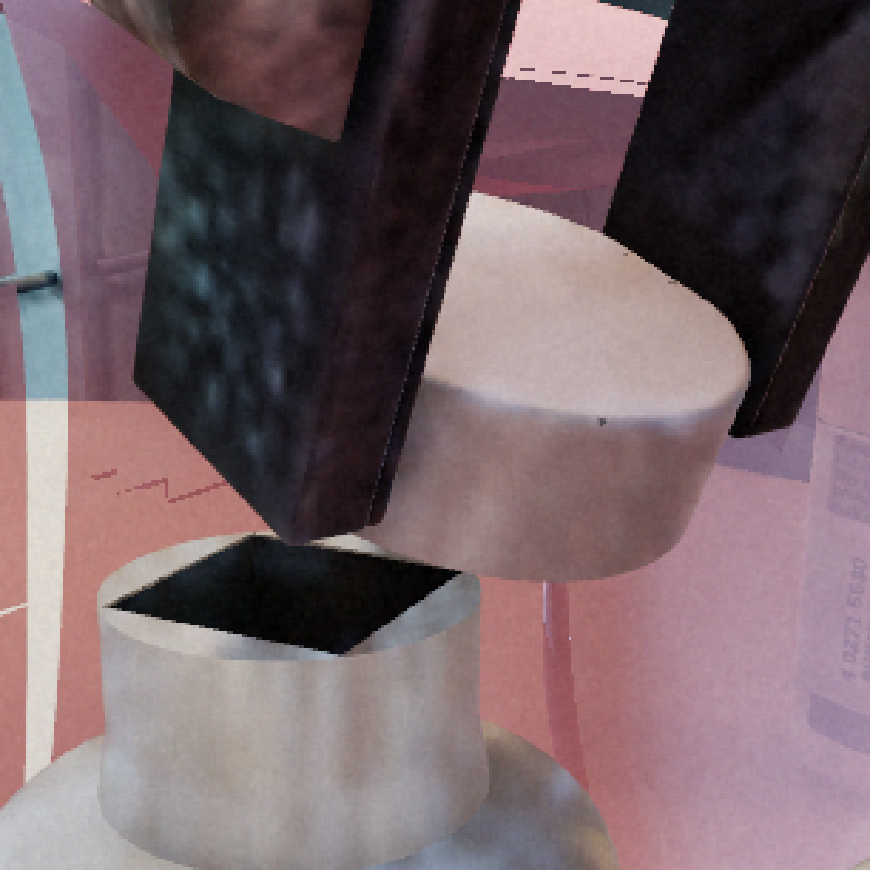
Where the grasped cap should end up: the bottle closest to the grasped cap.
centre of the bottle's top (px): (292, 586)
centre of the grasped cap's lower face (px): (460, 433)
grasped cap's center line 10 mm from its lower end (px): (494, 321)
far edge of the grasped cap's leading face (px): (462, 331)
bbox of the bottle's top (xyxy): [97, 529, 482, 661]
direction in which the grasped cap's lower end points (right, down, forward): [-0.26, 0.80, 0.54]
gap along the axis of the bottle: 0.012 m
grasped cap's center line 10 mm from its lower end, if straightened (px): (462, 307)

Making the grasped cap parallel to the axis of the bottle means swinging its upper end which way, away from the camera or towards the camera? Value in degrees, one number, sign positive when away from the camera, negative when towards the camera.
+16

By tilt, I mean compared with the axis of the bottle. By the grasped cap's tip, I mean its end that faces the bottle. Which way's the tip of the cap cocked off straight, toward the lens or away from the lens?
Away

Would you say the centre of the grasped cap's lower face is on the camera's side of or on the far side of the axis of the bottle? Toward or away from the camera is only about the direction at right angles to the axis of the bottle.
far side

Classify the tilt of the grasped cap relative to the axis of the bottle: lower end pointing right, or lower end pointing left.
left

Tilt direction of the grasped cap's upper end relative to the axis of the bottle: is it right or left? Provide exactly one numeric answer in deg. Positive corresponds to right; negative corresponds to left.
+13
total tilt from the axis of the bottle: 21°
